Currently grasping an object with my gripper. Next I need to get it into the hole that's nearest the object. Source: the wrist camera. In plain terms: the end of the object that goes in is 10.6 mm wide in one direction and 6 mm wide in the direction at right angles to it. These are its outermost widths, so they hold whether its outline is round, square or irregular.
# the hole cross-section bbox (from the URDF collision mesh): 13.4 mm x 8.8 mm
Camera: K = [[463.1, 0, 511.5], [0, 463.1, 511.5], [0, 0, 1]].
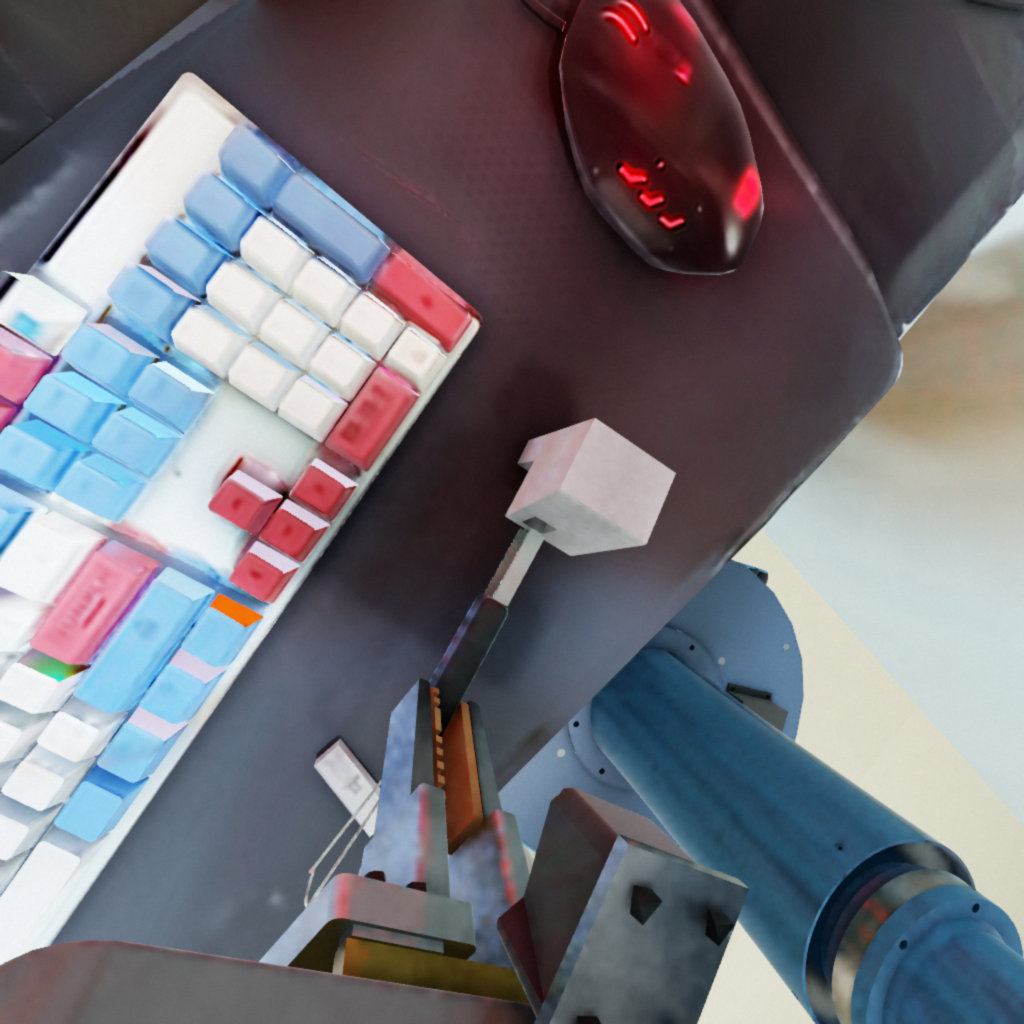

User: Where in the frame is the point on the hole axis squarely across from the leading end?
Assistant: (536,531)

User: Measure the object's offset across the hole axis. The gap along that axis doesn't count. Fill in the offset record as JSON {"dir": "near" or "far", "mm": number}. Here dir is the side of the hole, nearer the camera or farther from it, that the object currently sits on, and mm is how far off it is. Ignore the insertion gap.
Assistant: {"dir": "far", "mm": 2}

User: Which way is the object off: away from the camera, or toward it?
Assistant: away

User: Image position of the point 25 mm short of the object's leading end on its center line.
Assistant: (497,595)

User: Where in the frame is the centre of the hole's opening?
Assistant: (538,525)

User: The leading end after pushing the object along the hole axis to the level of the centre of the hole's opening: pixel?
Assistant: (535,525)

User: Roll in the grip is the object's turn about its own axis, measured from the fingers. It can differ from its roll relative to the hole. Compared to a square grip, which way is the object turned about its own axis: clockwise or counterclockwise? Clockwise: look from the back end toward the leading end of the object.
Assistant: Counterclockwise

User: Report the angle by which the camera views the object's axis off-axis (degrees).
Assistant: 80

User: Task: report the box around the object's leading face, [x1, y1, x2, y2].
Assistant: [520, 526, 545, 536]

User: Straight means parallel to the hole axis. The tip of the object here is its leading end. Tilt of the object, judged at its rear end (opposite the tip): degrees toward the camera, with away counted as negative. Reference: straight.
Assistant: -6°

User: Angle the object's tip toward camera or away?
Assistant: away

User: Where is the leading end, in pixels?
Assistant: (532,531)

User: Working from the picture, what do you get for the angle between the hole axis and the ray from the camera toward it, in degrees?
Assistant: 73

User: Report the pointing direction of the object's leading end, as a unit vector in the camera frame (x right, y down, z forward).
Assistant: [0.48, -0.86, 0.18]

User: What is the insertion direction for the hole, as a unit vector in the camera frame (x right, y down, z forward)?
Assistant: [0.45, -0.85, 0.29]

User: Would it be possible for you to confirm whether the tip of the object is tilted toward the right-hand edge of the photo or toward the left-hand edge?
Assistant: It is tilted toward the right-hand edge.

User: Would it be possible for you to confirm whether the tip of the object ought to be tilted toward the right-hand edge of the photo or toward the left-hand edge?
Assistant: It ought to be tilted toward the left-hand edge.

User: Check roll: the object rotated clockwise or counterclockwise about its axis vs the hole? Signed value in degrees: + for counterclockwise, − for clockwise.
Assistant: -4
